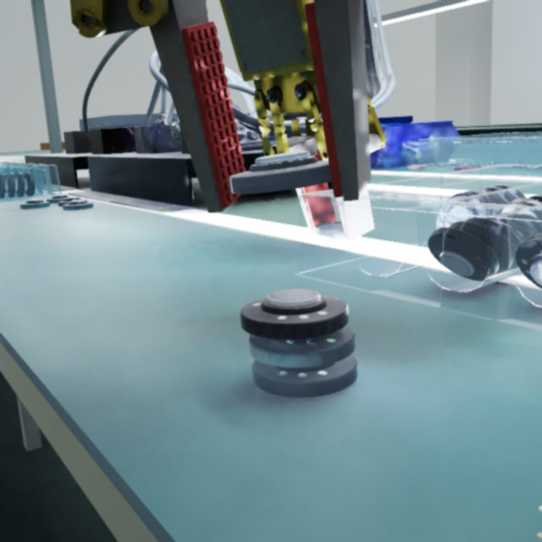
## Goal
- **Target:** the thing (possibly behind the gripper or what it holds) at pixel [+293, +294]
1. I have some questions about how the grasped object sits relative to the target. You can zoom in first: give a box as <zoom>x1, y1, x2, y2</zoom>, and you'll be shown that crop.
<zoom>190, 130, 390, 330</zoom>
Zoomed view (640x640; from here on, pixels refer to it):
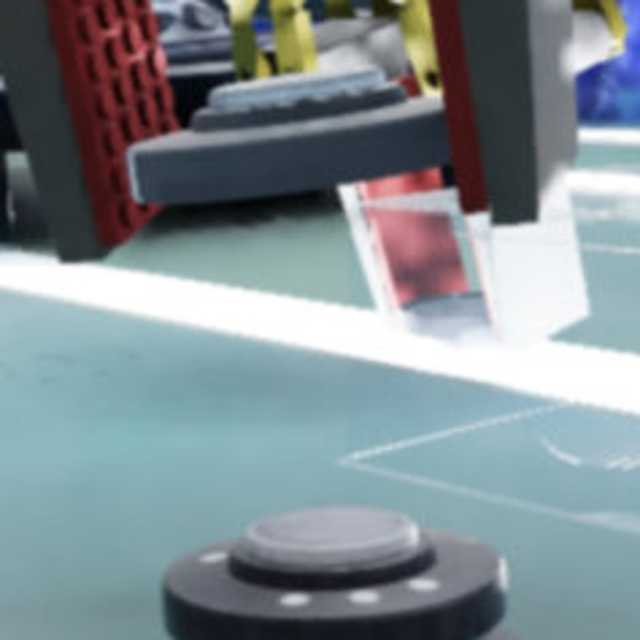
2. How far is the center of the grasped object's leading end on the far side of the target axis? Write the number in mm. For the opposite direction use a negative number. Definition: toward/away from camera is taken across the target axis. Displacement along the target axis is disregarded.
2.5
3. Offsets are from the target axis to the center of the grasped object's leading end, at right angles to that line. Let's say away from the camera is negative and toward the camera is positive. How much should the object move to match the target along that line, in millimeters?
+2.5 mm
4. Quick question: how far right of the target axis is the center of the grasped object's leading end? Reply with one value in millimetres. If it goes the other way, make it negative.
-0.4
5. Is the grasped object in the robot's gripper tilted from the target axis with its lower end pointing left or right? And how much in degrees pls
5 degrees right
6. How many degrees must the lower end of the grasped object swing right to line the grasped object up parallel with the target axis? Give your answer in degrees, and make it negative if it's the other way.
-5
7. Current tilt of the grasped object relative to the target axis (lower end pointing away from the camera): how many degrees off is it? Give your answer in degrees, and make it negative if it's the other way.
0
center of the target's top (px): [329, 524]
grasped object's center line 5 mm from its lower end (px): [300, 125]
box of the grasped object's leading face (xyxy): [133, 146, 484, 204]
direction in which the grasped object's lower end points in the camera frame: [0.14, 0.97, 0.21]
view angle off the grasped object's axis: 85 degrees
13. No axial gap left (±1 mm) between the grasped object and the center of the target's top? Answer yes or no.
no
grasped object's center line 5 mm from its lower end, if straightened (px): [305, 124]
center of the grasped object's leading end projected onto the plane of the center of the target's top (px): [325, 519]
